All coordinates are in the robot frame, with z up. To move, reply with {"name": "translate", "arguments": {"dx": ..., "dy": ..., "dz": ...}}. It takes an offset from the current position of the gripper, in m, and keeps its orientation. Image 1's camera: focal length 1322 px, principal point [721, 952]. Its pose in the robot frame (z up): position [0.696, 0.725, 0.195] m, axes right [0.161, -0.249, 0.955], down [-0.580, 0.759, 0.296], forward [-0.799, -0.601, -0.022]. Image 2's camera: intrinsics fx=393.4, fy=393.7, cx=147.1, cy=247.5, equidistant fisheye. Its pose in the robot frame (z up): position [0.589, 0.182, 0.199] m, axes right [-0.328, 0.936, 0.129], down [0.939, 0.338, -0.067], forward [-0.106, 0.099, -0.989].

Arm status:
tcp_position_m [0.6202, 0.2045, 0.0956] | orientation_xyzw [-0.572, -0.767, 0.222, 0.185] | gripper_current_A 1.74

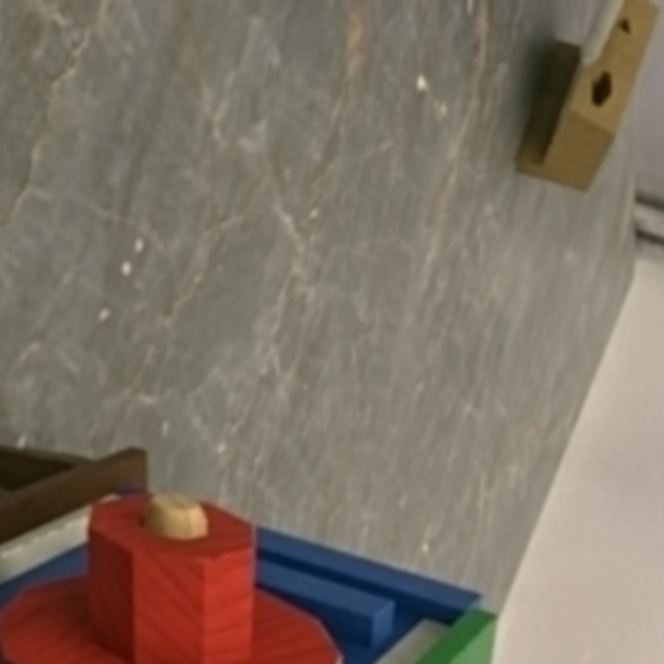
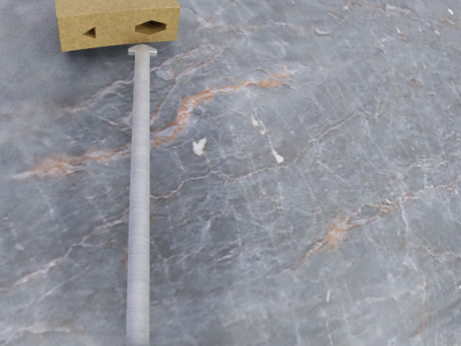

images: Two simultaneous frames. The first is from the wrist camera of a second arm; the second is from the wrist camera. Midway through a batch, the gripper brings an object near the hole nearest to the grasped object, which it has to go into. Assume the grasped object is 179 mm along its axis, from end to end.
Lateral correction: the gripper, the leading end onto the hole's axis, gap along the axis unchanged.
{"name": "translate", "arguments": {"dx": -0.0051, "dy": 0.0020, "dz": 0.0085}}
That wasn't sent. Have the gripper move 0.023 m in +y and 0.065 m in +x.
{"name": "translate", "arguments": {"dx": 0.0650, "dy": 0.0230, "dz": 0.0000}}
